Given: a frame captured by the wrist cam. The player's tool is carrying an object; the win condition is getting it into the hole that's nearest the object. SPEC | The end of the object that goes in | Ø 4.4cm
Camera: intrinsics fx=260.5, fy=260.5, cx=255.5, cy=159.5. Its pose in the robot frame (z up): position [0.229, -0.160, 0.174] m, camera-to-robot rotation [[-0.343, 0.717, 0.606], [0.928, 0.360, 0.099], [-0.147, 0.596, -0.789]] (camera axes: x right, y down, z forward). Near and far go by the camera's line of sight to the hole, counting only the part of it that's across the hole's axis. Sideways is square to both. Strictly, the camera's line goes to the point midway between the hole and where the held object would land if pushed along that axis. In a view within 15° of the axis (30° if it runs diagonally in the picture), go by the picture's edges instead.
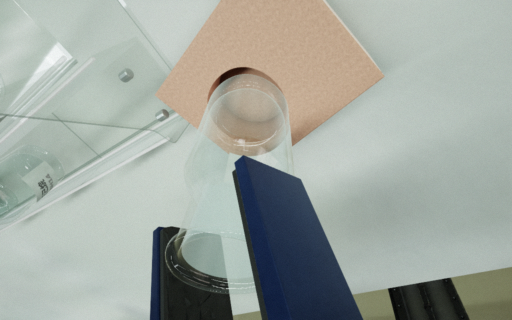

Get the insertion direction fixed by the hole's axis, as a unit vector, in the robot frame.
[0.00, 0.00, -1.00]
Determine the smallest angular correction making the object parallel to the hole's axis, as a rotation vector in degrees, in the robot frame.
[6, -1, 0]
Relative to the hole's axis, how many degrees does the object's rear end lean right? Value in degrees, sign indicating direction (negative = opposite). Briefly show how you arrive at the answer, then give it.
Leading end at (248, 112)
50 mm back along its center line: (239, 174)
If it were straight, that would be at (226, 168)
The difference has a component of 13.3 px right
At about 2.51 px/mm, that's 13.3 / 2.51 = 5.3 mm
Its rear end leans asin(5.3 / 50) = 6° that way, so its leading end points left
=> 6
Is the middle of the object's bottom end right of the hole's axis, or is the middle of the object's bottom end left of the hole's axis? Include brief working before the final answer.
Leading end at (248, 112), hole at (246, 108)
Gap along the axis ≈ 4.4 mm
Pushed straight in, it lands at (249, 108)
Its miss has a component of 3.2 px right
Scale that way ≈ 1.79 px/mm
Offset = 3.2 / 1.79 = 1.8 mm
=> Right
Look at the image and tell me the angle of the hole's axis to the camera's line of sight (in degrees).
28
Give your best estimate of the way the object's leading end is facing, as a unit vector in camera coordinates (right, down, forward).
[0.05, -0.64, 0.77]
